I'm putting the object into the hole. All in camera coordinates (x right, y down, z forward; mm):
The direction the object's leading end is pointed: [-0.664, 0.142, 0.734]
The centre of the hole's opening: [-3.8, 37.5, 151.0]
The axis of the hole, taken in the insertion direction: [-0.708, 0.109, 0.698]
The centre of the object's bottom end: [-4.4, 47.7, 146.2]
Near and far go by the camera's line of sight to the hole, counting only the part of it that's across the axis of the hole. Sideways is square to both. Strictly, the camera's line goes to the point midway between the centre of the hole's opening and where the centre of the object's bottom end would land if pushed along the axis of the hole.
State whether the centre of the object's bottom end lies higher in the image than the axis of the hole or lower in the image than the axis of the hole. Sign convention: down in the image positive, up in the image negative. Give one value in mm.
11.2

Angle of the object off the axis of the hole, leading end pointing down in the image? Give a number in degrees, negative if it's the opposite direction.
1

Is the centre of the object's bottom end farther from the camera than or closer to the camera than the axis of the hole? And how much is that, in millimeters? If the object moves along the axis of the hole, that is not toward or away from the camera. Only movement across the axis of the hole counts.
0.8 mm closer

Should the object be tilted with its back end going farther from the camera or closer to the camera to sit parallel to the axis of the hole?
Farther
